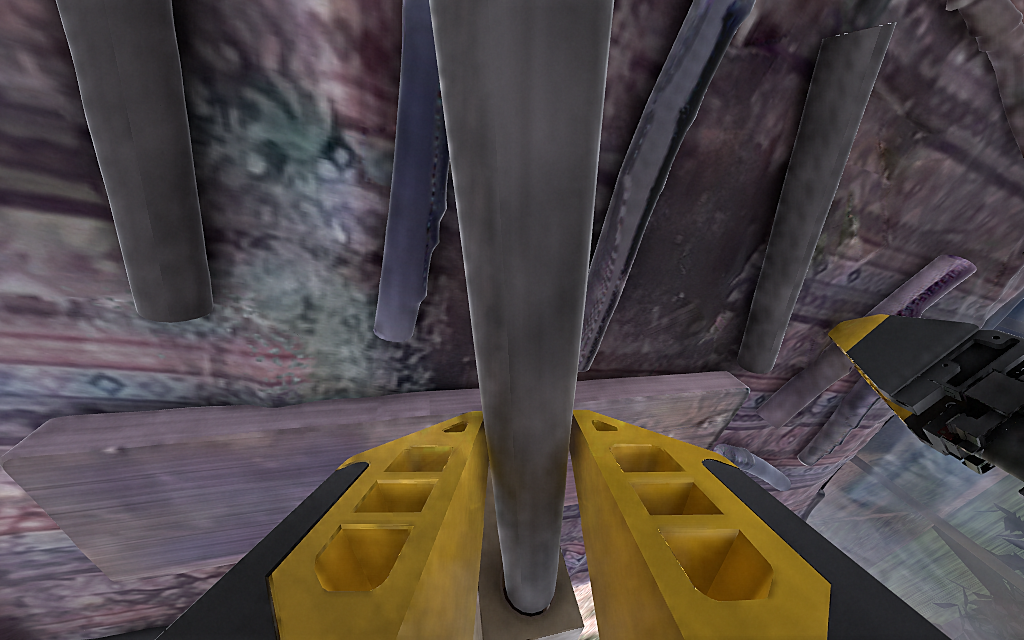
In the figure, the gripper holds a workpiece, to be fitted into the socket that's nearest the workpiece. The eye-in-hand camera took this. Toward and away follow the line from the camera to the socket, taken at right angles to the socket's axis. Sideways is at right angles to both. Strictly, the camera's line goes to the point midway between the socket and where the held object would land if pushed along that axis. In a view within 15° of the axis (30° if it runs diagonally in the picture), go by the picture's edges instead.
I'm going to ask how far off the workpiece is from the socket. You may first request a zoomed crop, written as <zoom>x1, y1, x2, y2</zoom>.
<zoom>440, 380, 700, 640</zoom>
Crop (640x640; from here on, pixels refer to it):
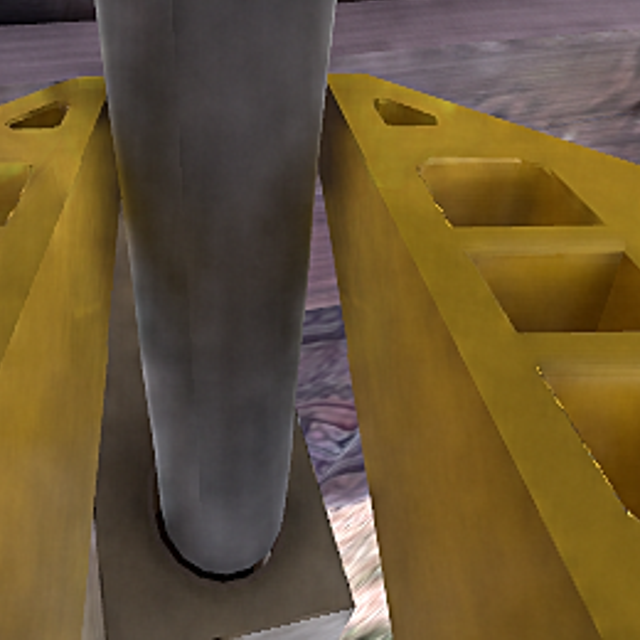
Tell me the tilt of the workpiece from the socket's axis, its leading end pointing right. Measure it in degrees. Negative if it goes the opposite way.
7
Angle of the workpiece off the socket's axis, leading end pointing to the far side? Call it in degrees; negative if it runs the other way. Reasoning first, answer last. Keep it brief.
Leading end at [222, 492]
50 mm back along its center line: [220, 363]
If it were straight, that would be at [270, 337]
The difference has a component of 42.9 px to the near side
At about 6.5 px/mm, that's 42.9 / 6.5 = 6.6 mm
Its back end leans asin(6.6 / 50) = 8° that way, so its leading end points to the far side
Final answer: 8
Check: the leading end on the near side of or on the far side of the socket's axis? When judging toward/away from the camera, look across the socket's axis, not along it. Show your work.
Leading end at [222, 492], socket at [217, 497]
Gap along the axis ≈ 6.2 mm
Pushed straight in, it lands at [217, 508]
Its miss has a component of 9.6 px to the near side
Scale that way ≈ 6.08 px/mm
Offset = 9.6 / 6.08 = 1.6 mm
Final answer: near side
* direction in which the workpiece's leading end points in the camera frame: [0.04, 0.84, 0.54]
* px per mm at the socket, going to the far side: 6.0
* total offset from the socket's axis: 1.7 mm
